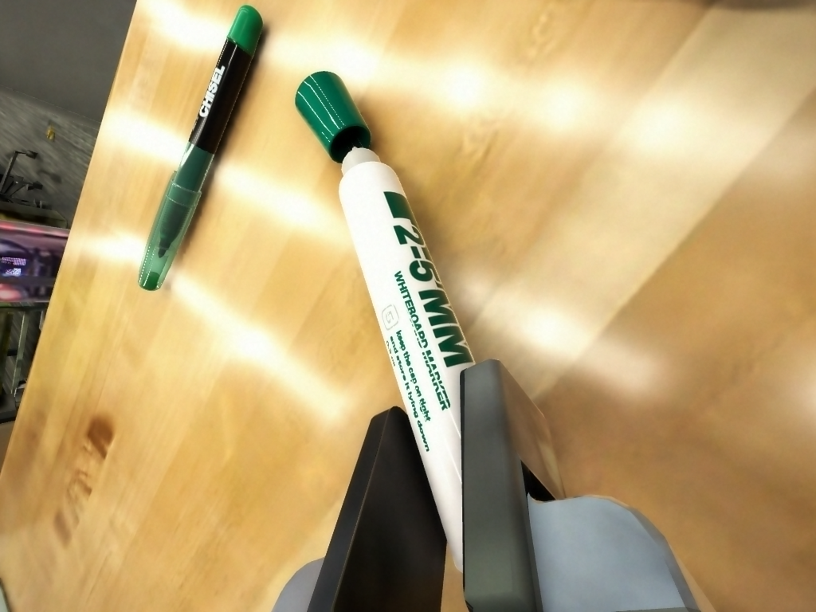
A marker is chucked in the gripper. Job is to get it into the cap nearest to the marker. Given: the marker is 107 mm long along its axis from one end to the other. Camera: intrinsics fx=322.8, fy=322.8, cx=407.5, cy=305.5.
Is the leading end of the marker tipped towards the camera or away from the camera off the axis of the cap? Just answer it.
away
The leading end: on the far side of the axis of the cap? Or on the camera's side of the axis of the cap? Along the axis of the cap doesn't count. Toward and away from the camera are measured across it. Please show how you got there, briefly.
Leading end at (354, 148), cap at (350, 145)
Gap along the axis ≈ 4.1 mm
Pushed straight in, it lands at (348, 138)
Its miss has a component of 6.7 px towards the camera
Scale that way ≈ 2.4 px/mm
Offset = 6.7 / 2.4 = 2.8 mm
=> camera's side
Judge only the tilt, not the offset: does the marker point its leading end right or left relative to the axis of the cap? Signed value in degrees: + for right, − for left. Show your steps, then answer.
Leading end at (354, 148)
50 mm back along its center line: (405, 286)
If it were straight, that would be at (438, 281)
The difference has a component of 30.3 px left
At about 3.88 px/mm, that's 30.3 / 3.88 = 7.8 mm
Its tail end leans asin(7.8 / 50) = 9° that way, so its leading end points right
=> 9
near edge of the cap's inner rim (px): (341, 130)
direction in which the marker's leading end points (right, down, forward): [-0.31, -0.87, 0.37]
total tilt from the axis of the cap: 13 degrees
